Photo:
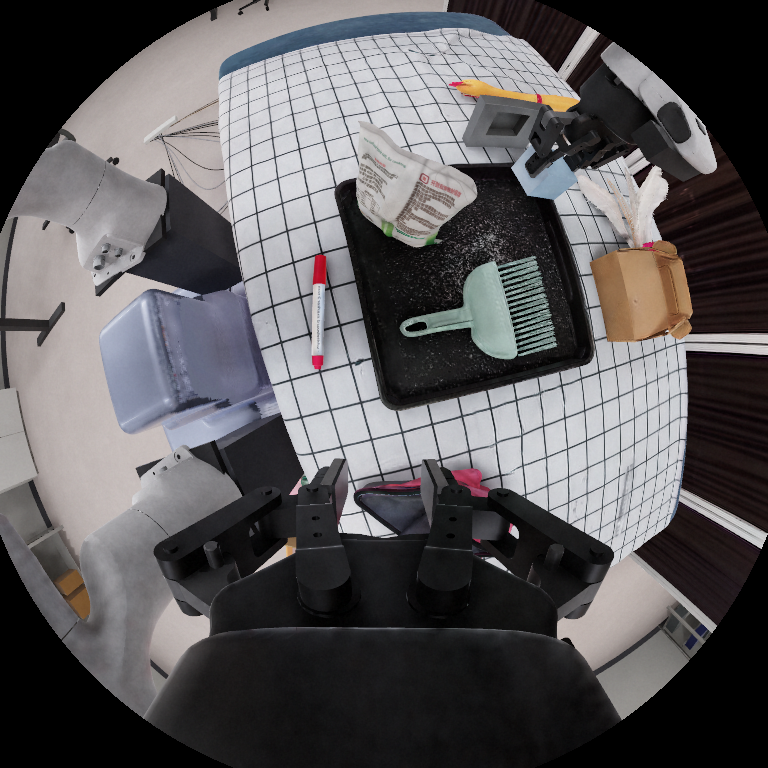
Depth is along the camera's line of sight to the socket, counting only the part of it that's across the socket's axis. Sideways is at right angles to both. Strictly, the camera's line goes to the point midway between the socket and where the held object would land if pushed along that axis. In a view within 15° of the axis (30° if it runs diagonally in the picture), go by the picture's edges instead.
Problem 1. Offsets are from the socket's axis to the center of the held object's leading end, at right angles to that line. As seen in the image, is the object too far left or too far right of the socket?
Too far right

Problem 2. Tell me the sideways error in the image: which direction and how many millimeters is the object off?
Right, 12 mm

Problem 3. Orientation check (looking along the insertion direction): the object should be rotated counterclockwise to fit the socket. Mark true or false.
True

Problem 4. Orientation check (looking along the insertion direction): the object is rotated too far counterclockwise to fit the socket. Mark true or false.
False

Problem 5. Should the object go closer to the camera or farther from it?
Farther

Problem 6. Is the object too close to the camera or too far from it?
Too close

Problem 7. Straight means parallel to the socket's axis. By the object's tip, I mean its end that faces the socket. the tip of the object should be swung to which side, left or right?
right

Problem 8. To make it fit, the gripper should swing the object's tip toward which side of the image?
Right

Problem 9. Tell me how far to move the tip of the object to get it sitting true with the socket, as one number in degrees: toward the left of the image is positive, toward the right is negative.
-3.2°
